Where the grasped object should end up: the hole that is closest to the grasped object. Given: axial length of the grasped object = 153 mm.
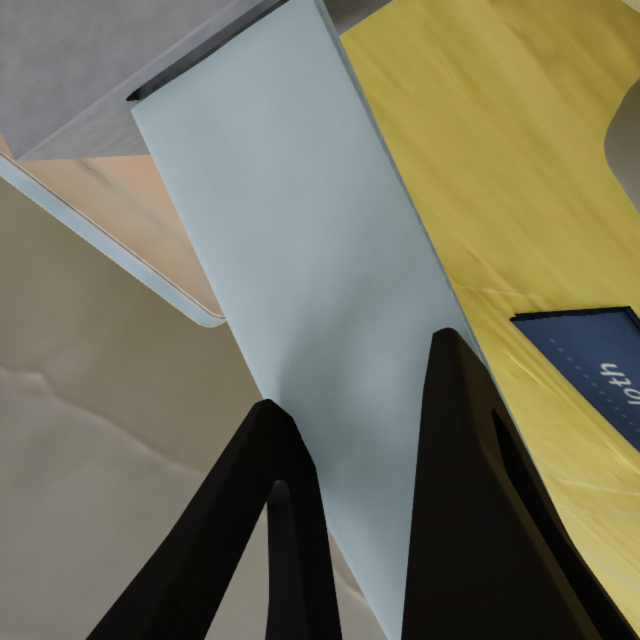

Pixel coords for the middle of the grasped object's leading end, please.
[216, 51]

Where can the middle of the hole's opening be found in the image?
[218, 36]

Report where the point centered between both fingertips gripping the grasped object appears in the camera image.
[365, 383]

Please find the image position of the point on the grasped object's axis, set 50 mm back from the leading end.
[334, 300]

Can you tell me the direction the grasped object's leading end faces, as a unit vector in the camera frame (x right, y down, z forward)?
[-0.43, -0.90, -0.04]

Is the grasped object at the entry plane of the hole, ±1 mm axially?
yes

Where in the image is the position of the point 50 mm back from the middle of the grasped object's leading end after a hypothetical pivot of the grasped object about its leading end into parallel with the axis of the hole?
[341, 297]

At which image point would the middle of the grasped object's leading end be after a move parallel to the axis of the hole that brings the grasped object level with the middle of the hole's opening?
[214, 46]

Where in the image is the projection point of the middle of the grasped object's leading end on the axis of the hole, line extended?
[221, 41]

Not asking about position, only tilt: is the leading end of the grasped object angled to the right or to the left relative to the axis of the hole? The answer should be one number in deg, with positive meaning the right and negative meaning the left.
1.5

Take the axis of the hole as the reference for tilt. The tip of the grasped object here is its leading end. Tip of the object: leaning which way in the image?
Right

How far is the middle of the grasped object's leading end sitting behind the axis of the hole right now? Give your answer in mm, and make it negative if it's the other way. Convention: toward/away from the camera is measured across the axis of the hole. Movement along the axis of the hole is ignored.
3.4

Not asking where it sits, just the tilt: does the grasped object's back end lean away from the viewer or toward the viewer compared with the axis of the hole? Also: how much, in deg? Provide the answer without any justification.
toward, 0.7 degrees
